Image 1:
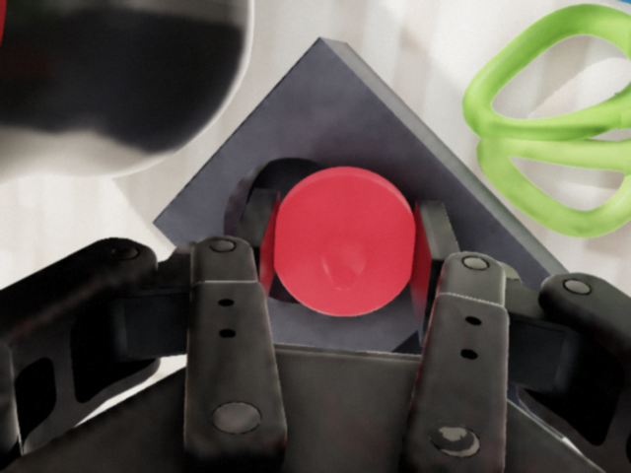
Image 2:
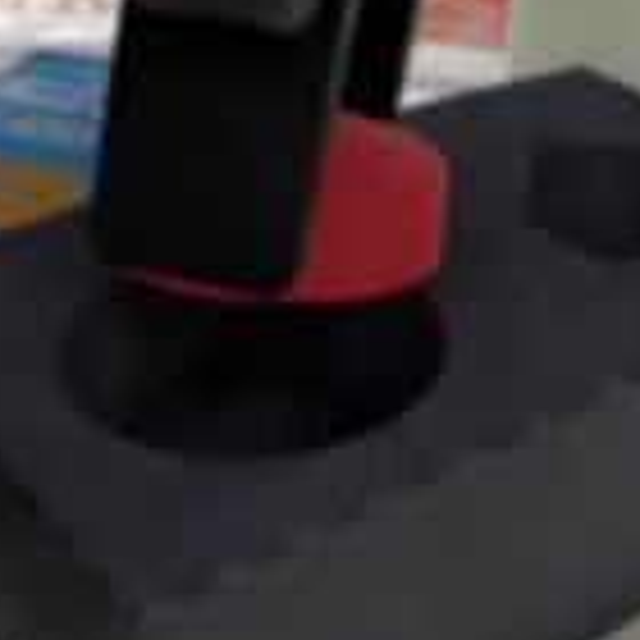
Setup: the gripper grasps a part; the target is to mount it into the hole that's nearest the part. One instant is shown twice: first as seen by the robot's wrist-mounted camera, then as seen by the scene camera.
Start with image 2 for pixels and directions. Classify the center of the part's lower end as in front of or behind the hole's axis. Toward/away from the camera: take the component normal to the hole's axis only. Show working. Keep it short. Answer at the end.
Image 2: leading end at [273, 242], hole at [251, 338]
Image 1: leading end at [344, 236], hole at [294, 232]
Let g be the gap along the axis, d the offset away from image 2's camera, and s the offset to the right in image 2
s ≈ 2.7 mm
In image 2 it looks 11.3 mm out along the axis: 0.84 g + 0.54 d - 0.01 s = 11.3
In image 1 it looks -9.2 mm out along the axis: 0.35 g - 0.79 d + 0.5 s = -9.2
Solving: g = 3.8 mm, d = 15.0 mm
Final answer: Behind

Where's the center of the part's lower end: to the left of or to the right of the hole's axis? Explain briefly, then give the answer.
Leading end at [273, 242], hole at [251, 338]
Gap along the axis ≈ 3.9 mm
Pushed straight in, it lands at [273, 271]
Its miss has a component of 23.7 px to the right
Scale that way ≈ 8.71 px/mm
Offset = 23.7 / 8.71 = 2.7 mm
Final answer: Right

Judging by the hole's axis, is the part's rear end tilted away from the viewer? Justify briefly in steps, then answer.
If it were straight, the part would be seen about 62° from end-on
It's seen about 71° from end-on
Its rear end leans 71 - 62 = 9° away from the viewer, so its leading end points toward the viewer
Final answer: Yes

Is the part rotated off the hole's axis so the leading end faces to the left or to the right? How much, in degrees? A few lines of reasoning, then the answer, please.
Leading end at [273, 242]
10 mm back along its center line: [278, 162]
If it were straight, that would be at [272, 167]
The difference has a component of 6.4 px to the right
At about 8.77 px/mm, that's 6.4 / 8.77 = 0.7 mm
Its rear end leans asin(0.7 / 10) = 4° that way, so its leading end points to the left
Final answer: 4° left
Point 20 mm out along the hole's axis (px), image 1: [275, 251]
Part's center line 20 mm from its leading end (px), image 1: [344, 259]
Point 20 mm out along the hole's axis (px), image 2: [247, 175]
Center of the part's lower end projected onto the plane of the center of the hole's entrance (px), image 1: [346, 233]

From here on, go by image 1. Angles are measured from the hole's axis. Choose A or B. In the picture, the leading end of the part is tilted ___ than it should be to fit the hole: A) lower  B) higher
B
